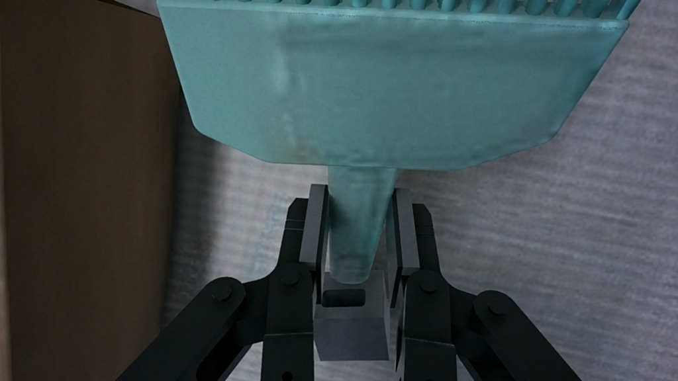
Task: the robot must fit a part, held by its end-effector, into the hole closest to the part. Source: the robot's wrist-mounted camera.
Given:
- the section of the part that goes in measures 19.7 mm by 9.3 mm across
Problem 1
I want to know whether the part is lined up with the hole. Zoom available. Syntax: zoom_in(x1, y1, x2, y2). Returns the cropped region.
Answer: zoom_in(230, 130, 430, 330)
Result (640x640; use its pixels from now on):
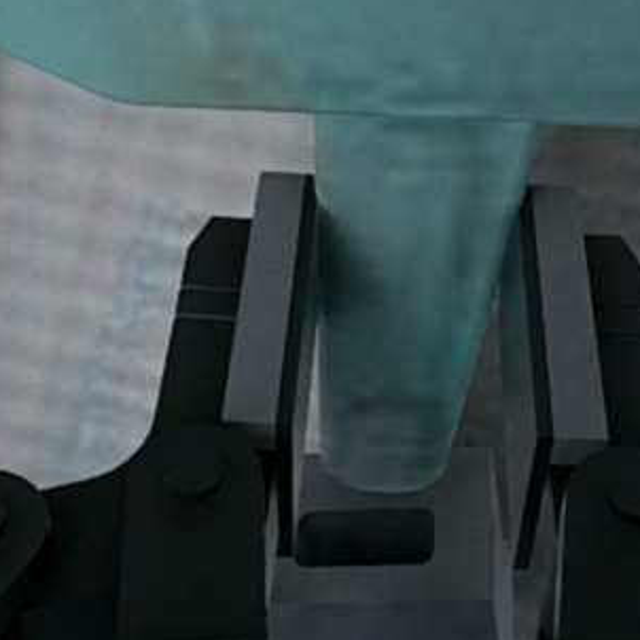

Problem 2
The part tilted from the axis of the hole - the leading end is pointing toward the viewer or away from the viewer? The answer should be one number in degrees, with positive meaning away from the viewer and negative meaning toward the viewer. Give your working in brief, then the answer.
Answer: Leading end at (381, 467)
50 mm back along its center line: (408, 260)
If it were straight, that would be at (332, 200)
The difference has a component of 61.2 px toward the viewer
At about 5.33 px/mm, that's 61.2 / 5.33 = 11.5 mm
Its rear end leans asin(11.5 / 50) = 13° that way, so its leading end points away from the viewer
=> +13

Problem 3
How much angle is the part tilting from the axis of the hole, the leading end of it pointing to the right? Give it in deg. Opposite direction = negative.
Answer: -8

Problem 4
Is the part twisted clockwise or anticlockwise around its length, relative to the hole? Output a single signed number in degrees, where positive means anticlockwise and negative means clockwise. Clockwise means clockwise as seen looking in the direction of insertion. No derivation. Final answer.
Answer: +1

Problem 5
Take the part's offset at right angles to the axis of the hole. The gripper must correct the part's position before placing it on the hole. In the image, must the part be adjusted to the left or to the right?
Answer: To the left

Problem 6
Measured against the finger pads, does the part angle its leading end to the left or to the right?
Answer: left

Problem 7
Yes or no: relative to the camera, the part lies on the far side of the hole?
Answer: Yes

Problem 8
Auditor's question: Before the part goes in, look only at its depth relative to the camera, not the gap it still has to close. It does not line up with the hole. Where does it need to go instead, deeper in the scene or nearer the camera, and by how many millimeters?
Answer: Nearer the camera, 2.6 mm

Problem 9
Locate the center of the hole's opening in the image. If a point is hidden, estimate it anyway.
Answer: (364, 537)

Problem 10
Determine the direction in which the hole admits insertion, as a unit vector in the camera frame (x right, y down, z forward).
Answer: [0.14, 0.77, 0.62]

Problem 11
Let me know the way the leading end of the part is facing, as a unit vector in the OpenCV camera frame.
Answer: [-0.04, 0.64, 0.77]

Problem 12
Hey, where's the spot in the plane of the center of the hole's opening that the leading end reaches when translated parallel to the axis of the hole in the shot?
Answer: (391, 517)

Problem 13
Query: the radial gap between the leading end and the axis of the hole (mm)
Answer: 5.1
